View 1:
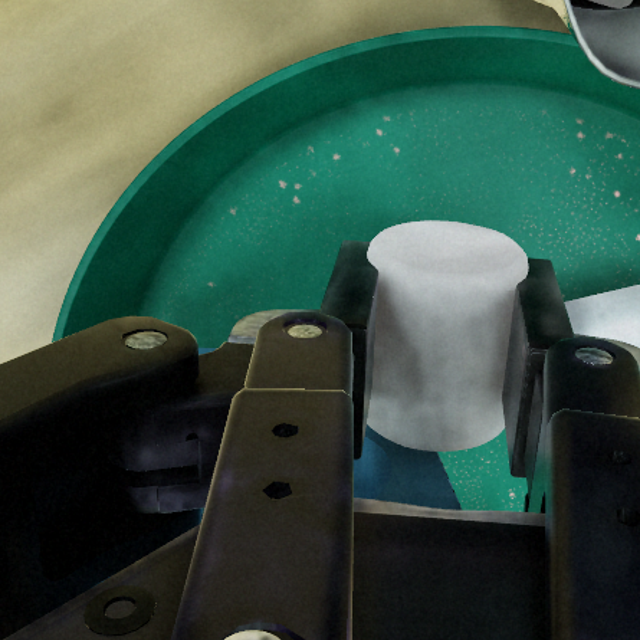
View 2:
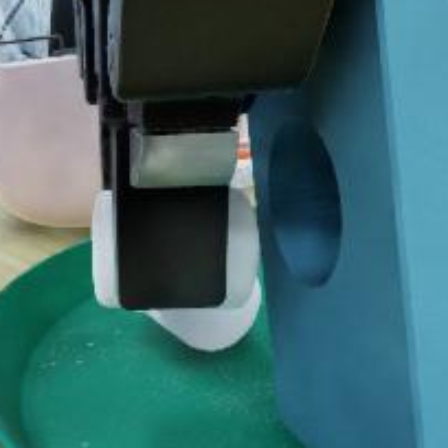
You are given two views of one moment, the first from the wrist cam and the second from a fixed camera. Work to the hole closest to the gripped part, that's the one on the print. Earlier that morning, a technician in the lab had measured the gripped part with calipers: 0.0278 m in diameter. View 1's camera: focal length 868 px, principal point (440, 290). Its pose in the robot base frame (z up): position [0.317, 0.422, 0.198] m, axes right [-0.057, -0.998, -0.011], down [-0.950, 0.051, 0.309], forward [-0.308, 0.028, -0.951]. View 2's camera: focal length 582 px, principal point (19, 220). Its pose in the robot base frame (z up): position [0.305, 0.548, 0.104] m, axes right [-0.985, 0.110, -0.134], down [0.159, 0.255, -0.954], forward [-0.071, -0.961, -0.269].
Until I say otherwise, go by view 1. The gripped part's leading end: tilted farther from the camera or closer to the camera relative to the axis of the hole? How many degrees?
farther, 7°

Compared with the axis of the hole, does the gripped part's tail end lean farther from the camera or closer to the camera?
closer

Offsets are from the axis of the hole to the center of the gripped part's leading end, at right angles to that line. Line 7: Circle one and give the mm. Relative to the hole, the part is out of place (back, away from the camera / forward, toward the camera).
Back, away from the camera, 15 mm

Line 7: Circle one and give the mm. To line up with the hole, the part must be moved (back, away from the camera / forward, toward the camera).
Forward, toward the camera, 15 mm

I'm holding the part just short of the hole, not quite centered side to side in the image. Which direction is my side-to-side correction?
Leftward.

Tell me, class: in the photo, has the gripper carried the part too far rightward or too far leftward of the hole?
It has carried it too far rightward.
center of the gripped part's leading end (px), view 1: (433, 411)
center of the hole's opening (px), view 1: (296, 465)
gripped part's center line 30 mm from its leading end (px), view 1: (447, 259)
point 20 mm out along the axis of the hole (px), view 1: (302, 352)
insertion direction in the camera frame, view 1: [-0.09, 0.95, 0.31]
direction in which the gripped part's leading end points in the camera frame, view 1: [-0.08, 0.90, 0.42]
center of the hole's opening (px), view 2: (299, 202)
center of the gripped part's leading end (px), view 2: (239, 247)
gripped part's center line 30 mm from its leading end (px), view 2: (107, 248)
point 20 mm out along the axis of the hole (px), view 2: (189, 215)
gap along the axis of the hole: 4 mm
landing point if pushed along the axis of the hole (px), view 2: (259, 245)
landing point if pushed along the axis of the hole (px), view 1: (431, 432)

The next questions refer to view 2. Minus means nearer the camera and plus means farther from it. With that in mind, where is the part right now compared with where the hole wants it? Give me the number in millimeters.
+26 mm
